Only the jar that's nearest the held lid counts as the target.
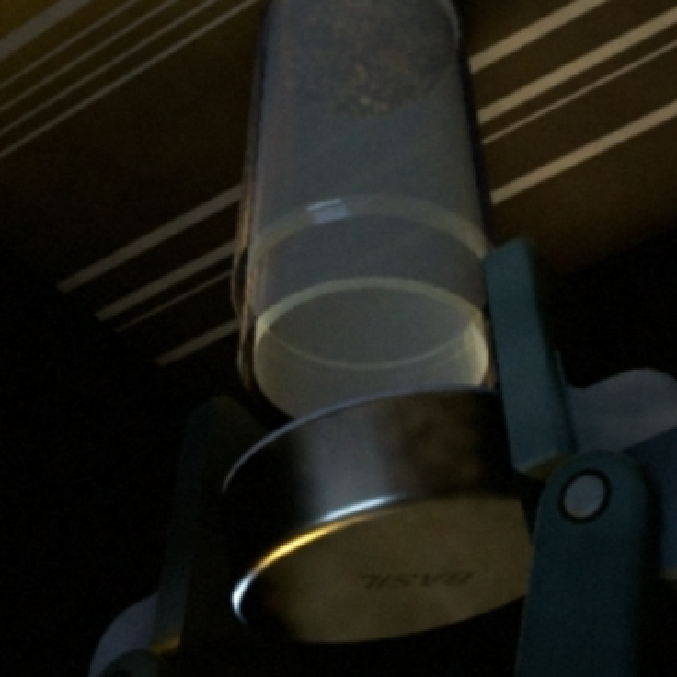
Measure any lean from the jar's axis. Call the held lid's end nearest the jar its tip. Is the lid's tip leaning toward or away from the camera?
It's leaning toward the camera.
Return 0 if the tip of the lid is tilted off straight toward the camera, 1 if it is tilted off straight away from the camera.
0
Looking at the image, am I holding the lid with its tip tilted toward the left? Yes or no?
Yes
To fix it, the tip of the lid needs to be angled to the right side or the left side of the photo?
It needs to be angled to the right side.
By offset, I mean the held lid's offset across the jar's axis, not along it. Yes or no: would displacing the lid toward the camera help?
No
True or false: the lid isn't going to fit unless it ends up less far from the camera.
False
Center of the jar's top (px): (368, 302)
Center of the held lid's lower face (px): (391, 470)
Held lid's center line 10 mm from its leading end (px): (406, 547)
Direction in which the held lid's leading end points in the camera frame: [-0.18, -0.70, 0.69]
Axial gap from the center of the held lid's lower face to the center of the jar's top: 32.7 mm
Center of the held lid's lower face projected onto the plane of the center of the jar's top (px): (383, 281)
